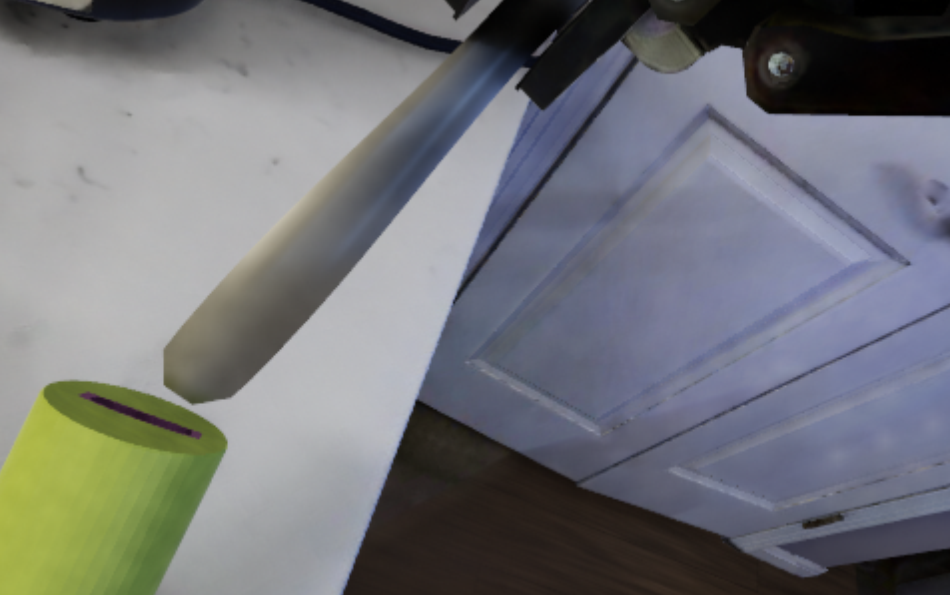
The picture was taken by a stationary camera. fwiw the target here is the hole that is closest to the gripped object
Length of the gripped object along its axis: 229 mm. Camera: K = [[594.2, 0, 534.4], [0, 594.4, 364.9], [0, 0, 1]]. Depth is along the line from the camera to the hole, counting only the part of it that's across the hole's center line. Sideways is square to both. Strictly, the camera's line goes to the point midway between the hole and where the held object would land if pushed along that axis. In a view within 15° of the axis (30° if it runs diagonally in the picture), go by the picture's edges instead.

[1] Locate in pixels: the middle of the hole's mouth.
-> (142, 416)

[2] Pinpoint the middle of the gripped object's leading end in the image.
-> (178, 394)

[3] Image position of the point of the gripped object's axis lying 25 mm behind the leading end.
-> (261, 305)

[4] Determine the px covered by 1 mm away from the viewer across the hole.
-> 1.6

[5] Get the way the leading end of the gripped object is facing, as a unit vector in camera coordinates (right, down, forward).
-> [-0.67, 0.74, -0.02]

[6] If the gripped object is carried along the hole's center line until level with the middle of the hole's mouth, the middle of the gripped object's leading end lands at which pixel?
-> (164, 423)

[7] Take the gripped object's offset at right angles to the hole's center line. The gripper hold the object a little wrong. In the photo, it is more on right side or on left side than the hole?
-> Right side

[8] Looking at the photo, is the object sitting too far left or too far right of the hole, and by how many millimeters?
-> Too far right, 4.1 mm

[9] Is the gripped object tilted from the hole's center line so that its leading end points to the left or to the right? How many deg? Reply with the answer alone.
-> 15° left
